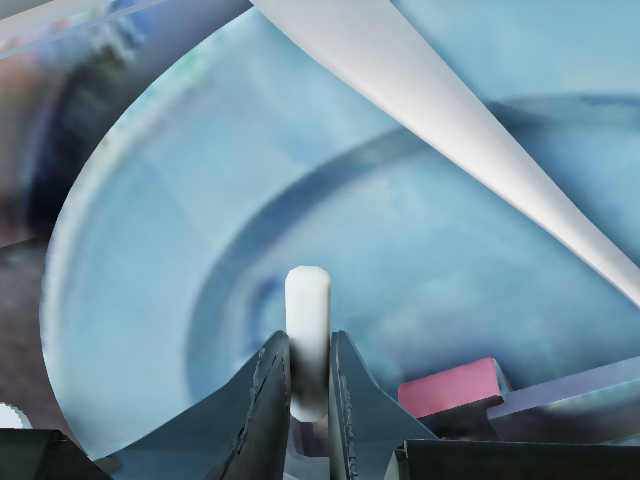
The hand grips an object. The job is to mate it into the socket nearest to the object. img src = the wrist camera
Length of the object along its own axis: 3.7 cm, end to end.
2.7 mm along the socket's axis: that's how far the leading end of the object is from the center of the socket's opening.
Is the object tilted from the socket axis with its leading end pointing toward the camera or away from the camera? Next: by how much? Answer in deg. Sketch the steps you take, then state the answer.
If it were straight, the object would be seen about 40° from end-on
It's seen about 45° from end-on
Its tail end leans 45 - 40 = 5° away from the camera, so its leading end points toward the camera
Final answer: toward, 5 deg

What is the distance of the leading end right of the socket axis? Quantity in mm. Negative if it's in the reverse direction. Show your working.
Leading end at [309, 415], socket at [321, 435]
Gap along the axis ≈ 2.7 mm
Pushed straight in, it lands at [310, 423]
Its miss has a component of 9.8 px left
Scale that way ≈ 4.71 px/mm
Offset = 9.8 / 4.71 = 2.1 mm
Final answer: -2.1

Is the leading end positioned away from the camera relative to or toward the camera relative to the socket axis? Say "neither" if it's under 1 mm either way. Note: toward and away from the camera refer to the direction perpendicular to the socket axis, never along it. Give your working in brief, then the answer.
Leading end at [309, 415], socket at [321, 435]
Gap along the axis ≈ 2.7 mm
Pushed straight in, it lands at [310, 423]
Its miss has a component of 13.3 px away from the camera
Scale that way ≈ 3.8 px/mm
Offset = 13.3 / 3.8 = 3.5 mm
Final answer: away

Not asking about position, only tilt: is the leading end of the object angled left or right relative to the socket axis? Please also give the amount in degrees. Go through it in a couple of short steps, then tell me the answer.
Leading end at [309, 415]
30 mm back along its center line: [308, 301]
If it were straight, that would be at [295, 311]
The difference has a component of 14.4 px right
At about 5.29 px/mm, that's 14.4 / 5.29 = 2.7 mm
Its tail end leans asin(2.7 / 30) = 5° that way, so its leading end points left
Final answer: left, 5 deg

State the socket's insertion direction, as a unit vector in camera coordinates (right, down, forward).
[0.08, 0.79, 0.61]

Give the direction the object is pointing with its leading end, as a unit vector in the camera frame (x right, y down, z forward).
[0.00, 0.85, 0.53]
